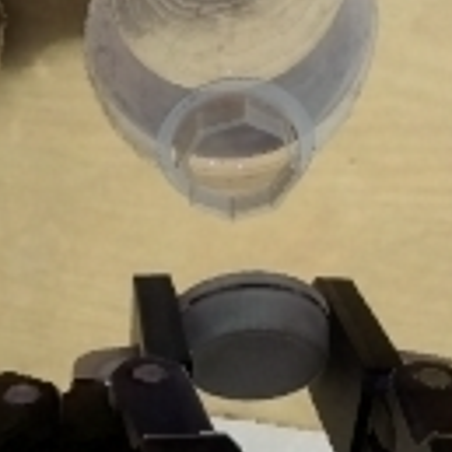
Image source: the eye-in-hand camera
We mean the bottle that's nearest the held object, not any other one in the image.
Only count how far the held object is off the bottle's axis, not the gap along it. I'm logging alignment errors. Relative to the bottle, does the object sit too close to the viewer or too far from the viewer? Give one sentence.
It sits too far from the viewer.
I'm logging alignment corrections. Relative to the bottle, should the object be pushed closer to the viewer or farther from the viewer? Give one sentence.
It should be pushed closer to the viewer.
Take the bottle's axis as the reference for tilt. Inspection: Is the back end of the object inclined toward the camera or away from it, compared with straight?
The back end is inclined 9° away from the camera.
